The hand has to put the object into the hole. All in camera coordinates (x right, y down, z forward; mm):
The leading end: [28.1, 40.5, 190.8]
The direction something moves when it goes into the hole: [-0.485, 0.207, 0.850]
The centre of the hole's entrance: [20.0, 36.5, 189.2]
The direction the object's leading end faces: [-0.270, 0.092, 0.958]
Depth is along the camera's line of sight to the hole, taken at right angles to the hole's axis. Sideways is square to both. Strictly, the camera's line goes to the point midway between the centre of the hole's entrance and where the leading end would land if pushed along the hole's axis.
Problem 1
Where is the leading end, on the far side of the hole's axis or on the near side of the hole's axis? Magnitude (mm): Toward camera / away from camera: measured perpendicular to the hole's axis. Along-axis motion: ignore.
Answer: far side, 8 mm
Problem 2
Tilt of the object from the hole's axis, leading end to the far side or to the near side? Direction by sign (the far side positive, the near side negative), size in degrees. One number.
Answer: 13.7
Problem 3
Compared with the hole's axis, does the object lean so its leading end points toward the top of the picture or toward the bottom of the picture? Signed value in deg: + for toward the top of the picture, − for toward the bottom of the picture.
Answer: 7.0
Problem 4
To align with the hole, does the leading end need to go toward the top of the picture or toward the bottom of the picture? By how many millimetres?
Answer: up, 4 mm
